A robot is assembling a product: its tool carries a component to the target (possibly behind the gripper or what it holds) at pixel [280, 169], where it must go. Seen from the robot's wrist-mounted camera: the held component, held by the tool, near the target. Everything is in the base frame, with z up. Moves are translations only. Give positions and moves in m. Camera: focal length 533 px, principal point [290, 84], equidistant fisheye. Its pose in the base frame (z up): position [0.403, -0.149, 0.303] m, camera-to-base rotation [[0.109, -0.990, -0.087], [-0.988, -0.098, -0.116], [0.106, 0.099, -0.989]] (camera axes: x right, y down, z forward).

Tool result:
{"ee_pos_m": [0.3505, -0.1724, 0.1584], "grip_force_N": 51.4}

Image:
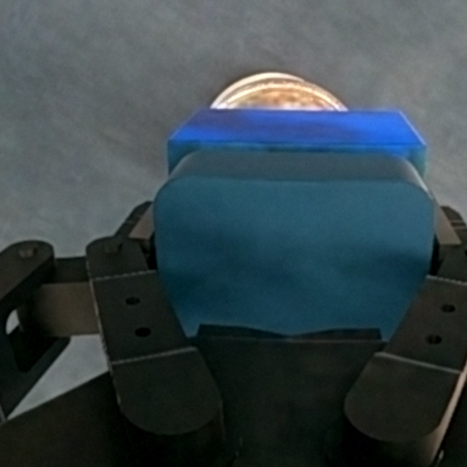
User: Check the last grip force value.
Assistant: 51.4 N
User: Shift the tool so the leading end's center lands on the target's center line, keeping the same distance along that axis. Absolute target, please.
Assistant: [0.3422, -0.1746, 0.1584]
